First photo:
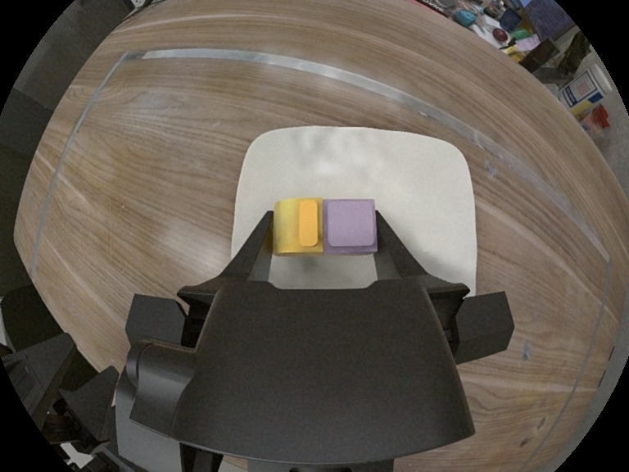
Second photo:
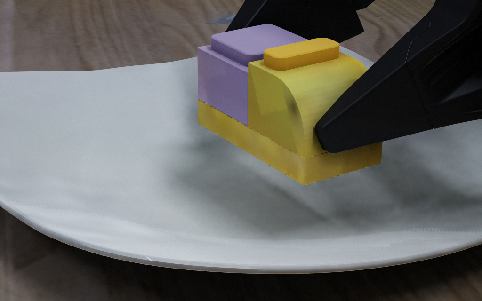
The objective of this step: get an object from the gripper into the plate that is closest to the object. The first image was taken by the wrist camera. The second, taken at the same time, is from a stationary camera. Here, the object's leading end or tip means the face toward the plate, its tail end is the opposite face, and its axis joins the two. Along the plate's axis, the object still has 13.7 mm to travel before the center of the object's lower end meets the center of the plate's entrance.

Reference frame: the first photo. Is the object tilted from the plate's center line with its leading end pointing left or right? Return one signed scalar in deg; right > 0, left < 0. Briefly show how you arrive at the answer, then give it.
Leading end at [322, 233]
30 mm back along its center line: [322, 224]
If it were straight, that would be at [323, 228]
The difference has a component of 0.8 px left
At about 1.73 px/mm, that's 0.8 / 1.73 = 0.5 mm
Its tail end leans asin(0.5 / 30) = 1° that way, so its leading end points right
=> +1
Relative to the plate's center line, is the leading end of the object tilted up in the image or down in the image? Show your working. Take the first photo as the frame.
Leading end at [322, 233]
30 mm back along its center line: [322, 224]
If it were straight, that would be at [323, 228]
The difference has a component of 3.6 px up in the image
At about 1.71 px/mm, that's 3.6 / 1.71 = 2.1 mm
Its tail end leans asin(2.1 / 30) = 4° that way, so its leading end points down in the image
=> Down
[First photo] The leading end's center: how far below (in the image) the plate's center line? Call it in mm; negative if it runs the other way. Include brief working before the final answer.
Leading end at [322, 233], plate at [366, 250]
Gap along the axis ≈ 13.7 mm
Pushed straight in, it lands at [322, 235]
Its miss has a component of 15.5 px up in the image
Scale that way ≈ 1.3 px/mm
Offset = 15.5 / 1.3 = 11.9 mm
=> -11.9
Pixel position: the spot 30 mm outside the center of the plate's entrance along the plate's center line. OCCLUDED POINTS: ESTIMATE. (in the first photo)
[375, 249]
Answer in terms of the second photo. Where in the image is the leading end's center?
[286, 143]
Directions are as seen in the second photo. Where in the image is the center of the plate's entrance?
[257, 144]
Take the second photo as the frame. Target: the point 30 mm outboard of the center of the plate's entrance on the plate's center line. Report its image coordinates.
[262, 67]
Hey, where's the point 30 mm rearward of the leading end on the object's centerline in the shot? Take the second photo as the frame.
[287, 60]
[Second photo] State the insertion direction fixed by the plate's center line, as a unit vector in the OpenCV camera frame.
[-0.05, 0.94, 0.34]
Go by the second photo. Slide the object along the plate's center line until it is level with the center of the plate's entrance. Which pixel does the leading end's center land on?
[283, 179]
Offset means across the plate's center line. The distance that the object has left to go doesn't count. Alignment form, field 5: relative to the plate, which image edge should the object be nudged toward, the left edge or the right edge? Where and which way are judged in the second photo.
Left edge
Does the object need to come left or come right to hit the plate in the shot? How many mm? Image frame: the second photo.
Left, 10.1 mm
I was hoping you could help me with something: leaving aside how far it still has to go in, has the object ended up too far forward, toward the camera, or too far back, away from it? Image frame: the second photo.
forward
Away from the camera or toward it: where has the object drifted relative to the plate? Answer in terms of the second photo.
Toward it
